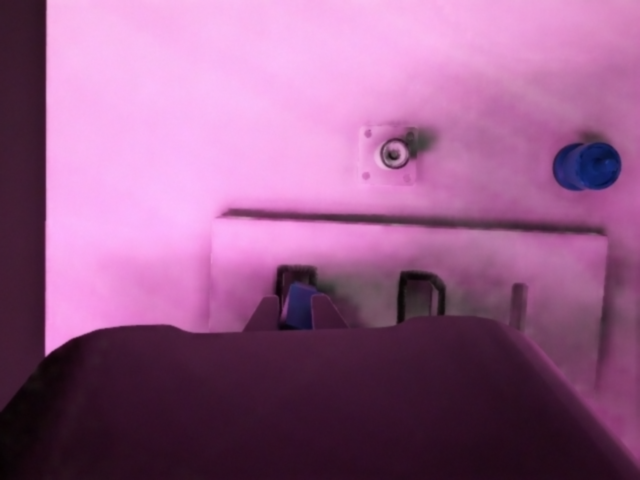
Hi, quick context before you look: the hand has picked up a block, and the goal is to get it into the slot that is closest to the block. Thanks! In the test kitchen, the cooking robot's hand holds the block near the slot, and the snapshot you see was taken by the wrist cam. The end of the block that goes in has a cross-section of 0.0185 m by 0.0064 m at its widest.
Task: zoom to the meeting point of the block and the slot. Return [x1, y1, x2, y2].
[230, 260, 370, 400]
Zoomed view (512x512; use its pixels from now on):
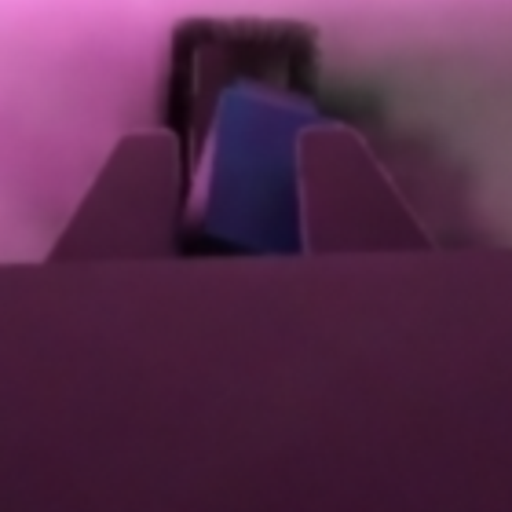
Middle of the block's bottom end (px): (240, 193)
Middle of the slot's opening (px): (237, 166)
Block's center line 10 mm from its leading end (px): (241, 235)
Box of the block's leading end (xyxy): [168, 73, 314, 310]
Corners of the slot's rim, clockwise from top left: (194, 43), (290, 47), (279, 287), (184, 283)
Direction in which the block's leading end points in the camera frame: [-0.04, -0.20, 0.98]
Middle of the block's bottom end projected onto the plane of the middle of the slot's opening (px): (241, 188)
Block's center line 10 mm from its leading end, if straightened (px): (239, 222)
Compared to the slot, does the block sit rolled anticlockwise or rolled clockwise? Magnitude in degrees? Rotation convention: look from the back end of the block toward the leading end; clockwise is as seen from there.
Clockwise, 15°
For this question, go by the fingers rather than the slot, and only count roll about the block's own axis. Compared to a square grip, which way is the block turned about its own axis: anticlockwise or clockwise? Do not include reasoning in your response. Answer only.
Clockwise
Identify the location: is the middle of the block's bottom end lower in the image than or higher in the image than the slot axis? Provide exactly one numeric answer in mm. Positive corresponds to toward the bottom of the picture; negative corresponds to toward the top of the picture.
1.8
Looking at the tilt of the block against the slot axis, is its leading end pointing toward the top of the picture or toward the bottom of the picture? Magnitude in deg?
Up, 6°
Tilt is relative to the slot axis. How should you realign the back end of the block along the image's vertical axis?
Tilt it up
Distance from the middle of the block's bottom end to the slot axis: 1.8 mm
